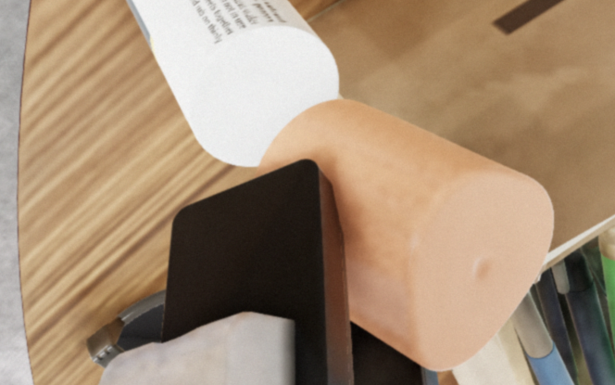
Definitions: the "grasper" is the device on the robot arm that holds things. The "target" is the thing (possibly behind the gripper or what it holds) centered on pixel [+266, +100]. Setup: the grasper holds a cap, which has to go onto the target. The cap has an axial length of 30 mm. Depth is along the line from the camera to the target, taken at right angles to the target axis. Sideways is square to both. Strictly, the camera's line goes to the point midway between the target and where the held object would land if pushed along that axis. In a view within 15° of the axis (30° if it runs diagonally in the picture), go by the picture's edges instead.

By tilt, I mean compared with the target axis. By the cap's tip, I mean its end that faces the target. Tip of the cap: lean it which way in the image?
Right
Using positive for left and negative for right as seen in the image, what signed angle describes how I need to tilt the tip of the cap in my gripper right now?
-21°
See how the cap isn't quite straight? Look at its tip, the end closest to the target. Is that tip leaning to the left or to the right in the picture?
Left
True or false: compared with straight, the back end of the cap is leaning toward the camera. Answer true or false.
true
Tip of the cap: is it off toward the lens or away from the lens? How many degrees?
Away from the lens, 2°
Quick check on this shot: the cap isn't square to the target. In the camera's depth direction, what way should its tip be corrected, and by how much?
Toward the camera, 2°
